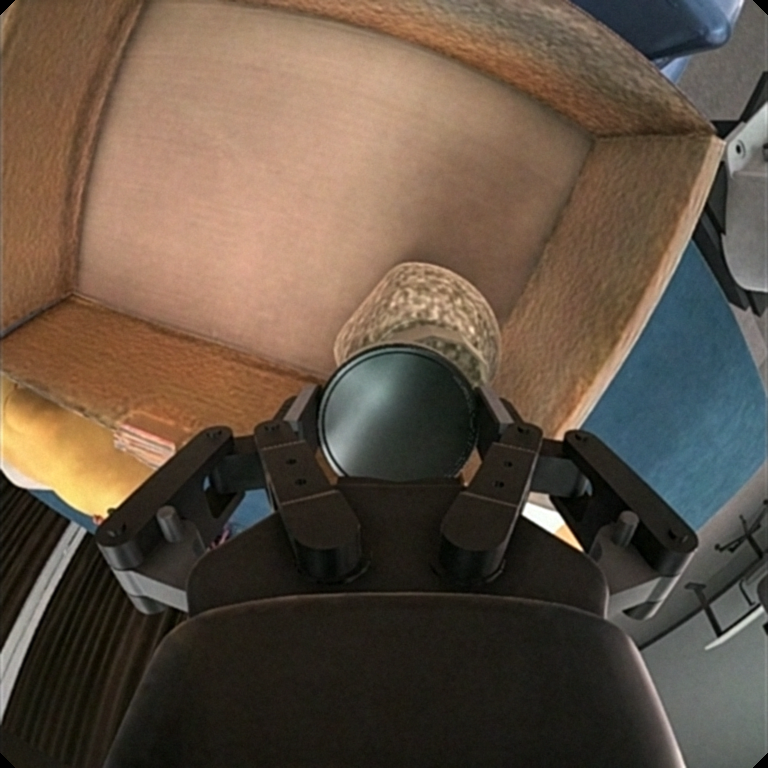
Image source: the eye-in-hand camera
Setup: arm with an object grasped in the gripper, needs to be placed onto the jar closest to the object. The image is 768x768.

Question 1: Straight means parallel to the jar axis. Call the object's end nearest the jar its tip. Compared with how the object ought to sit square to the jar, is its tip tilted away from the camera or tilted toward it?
Away from the camera
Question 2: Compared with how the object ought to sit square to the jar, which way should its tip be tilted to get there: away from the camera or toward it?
Toward it
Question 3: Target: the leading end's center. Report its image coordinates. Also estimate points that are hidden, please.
(397, 415)
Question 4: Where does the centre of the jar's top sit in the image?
(429, 394)
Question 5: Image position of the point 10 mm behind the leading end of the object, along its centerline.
(397, 422)
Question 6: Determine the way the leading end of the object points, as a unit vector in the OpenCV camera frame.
[0.02, -0.21, 0.98]
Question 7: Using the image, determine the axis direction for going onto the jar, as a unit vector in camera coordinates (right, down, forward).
[-0.02, -0.50, 0.86]
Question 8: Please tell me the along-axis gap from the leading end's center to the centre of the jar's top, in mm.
13.0
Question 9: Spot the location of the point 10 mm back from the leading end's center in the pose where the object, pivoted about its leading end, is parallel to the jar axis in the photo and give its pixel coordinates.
(398, 429)
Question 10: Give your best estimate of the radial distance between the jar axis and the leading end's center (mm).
15.7
